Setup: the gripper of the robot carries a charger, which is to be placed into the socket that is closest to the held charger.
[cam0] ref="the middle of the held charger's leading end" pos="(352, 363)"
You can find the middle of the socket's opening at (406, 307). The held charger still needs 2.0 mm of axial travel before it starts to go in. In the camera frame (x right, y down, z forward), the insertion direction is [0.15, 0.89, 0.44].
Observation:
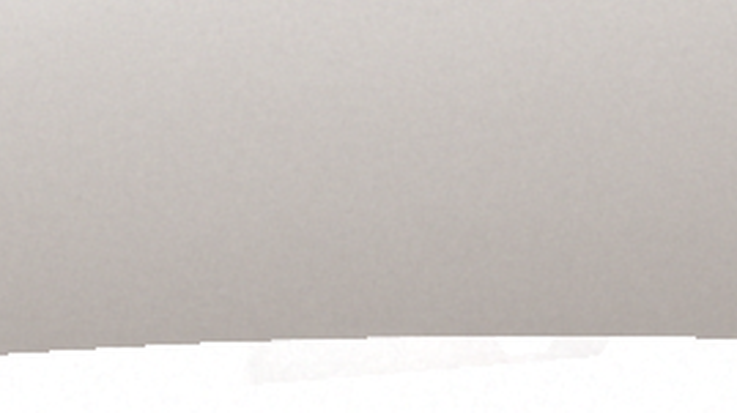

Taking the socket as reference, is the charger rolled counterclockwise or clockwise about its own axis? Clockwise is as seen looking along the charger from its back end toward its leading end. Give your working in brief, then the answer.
Across its leading end, its midline runs from (164, 388) to (536, 339)
Matched to the socket, that would run from (163, 363) to (543, 364)
So it's rolled about 16° counterclockwise
So: counterclockwise
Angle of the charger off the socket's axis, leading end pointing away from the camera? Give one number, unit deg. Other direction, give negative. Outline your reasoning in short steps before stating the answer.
Leading end at (352, 363)
10 mm back along its center line: (344, 115)
If it were straight, that would be at (314, 143)
The difference has a component of 28.1 px away from the camera
At about 16.1 px/mm, that's 28.1 / 16.1 = 1.7 mm
Its back end leans asin(1.7 / 10) = 10° that way, so its leading end points toward the camera
So: -10
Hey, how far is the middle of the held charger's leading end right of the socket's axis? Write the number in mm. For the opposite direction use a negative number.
-2.4
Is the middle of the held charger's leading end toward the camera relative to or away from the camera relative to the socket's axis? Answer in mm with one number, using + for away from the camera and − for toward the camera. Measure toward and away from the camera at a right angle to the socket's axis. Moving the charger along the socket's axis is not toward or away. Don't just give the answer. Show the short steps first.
Leading end at (352, 363), socket at (406, 307)
Gap along the axis ≈ 2.0 mm
Pushed straight in, it lands at (360, 406)
Its miss has a component of 90.0 px toward the camera
Scale that way ≈ 16.91 px/mm
Offset = 90.0 / 16.91 = 5.3 mm
So: -5.3
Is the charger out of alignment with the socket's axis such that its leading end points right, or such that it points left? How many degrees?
left, 7°
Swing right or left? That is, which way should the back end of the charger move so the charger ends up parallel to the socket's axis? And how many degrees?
left, 7°
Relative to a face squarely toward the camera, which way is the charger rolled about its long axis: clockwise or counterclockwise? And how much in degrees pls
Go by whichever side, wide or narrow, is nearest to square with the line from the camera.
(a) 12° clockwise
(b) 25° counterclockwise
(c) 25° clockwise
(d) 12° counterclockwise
d
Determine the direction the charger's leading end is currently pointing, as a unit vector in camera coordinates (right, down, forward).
[0.03, 0.96, 0.27]
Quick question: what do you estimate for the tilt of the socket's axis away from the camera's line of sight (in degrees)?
52°
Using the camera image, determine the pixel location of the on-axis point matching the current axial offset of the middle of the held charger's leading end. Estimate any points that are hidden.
(399, 265)
